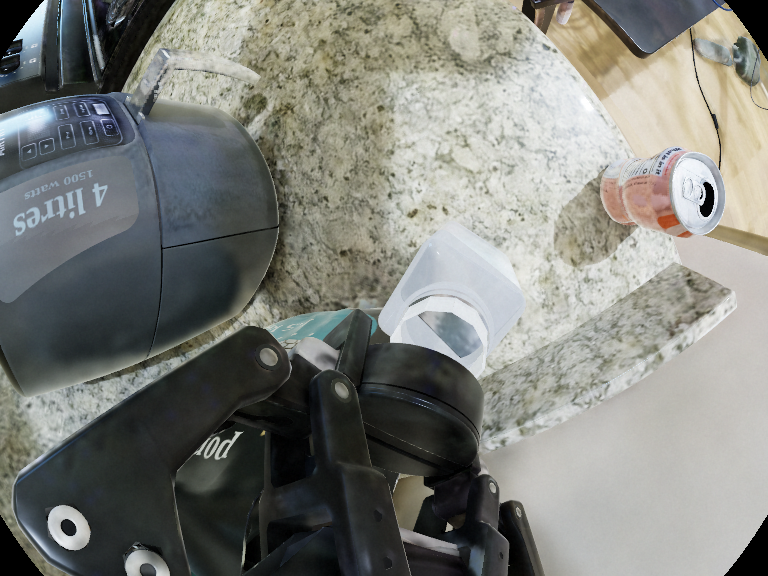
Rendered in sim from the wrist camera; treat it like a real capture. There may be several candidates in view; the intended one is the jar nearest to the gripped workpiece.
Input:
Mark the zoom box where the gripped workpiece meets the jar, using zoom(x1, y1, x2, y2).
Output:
zoom(340, 290, 590, 540)
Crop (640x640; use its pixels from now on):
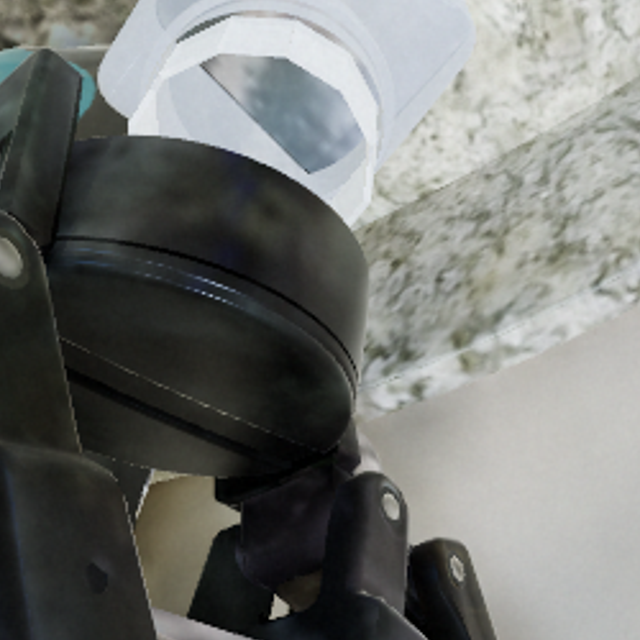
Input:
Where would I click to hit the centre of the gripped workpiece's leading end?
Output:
[178, 269]
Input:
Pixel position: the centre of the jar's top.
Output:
[249, 164]
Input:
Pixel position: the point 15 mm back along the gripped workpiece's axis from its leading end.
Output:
[150, 359]
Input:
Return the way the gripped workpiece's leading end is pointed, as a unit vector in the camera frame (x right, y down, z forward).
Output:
[0.29, -0.55, 0.79]
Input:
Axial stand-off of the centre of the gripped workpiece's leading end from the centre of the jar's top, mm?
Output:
39 mm
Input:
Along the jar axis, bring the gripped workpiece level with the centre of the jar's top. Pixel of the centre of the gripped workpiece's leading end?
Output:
[227, 142]
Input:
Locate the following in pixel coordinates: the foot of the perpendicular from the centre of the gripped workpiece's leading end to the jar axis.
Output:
[207, 295]
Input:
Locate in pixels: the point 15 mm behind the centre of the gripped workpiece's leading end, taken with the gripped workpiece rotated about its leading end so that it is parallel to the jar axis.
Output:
[150, 339]
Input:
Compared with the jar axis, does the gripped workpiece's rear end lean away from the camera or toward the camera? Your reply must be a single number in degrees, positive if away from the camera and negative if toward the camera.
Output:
16
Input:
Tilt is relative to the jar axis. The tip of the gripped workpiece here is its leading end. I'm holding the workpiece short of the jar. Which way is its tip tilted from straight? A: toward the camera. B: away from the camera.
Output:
A
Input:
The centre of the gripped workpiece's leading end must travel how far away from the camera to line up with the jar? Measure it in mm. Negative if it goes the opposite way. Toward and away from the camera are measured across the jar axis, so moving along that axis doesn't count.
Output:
3
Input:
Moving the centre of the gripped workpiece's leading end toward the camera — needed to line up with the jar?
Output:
no
